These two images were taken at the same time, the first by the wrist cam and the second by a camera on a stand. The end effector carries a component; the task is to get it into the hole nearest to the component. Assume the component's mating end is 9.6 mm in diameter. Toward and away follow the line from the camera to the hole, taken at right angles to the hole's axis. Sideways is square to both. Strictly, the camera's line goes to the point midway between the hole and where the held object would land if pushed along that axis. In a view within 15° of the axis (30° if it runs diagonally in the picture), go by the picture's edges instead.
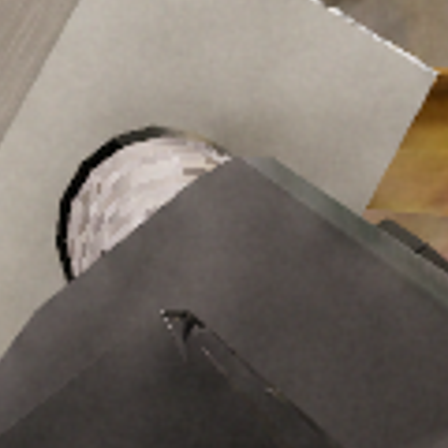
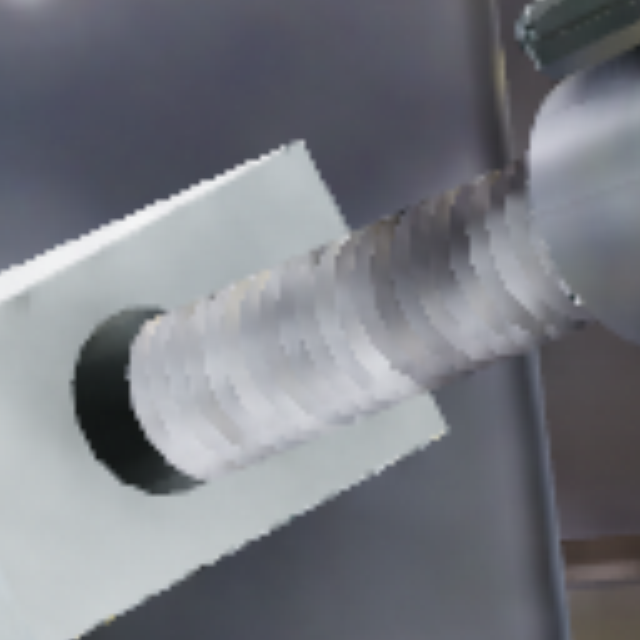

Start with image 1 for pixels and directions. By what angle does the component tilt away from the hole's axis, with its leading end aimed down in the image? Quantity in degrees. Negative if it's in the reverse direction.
-12

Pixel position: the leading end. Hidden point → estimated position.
(164, 229)

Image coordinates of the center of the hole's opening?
(161, 233)

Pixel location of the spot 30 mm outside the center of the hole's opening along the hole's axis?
(353, 280)

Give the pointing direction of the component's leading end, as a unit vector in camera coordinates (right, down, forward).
[-0.12, -0.29, 0.95]

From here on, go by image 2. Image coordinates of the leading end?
(181, 400)

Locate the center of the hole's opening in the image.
(156, 400)

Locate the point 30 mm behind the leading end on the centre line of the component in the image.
(558, 240)

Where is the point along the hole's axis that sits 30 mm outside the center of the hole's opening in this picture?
(437, 283)

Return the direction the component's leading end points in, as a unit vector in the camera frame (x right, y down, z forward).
[-0.64, 0.27, 0.72]

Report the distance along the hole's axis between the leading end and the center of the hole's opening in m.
0.0024 m

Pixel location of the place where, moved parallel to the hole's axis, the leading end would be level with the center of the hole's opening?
(159, 409)

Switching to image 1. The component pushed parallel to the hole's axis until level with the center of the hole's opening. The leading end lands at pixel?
(153, 227)
